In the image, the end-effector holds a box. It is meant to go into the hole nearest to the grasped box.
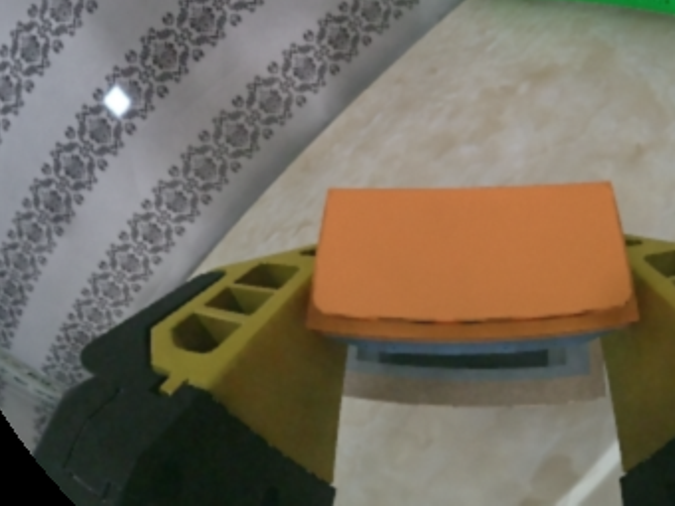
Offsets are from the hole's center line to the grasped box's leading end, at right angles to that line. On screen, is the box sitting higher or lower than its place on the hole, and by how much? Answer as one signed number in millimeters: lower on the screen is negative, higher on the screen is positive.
+2.3 mm
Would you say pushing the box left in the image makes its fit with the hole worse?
No
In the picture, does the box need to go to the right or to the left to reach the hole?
It needs to go to the left.
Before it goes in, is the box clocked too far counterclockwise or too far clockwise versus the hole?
counterclockwise
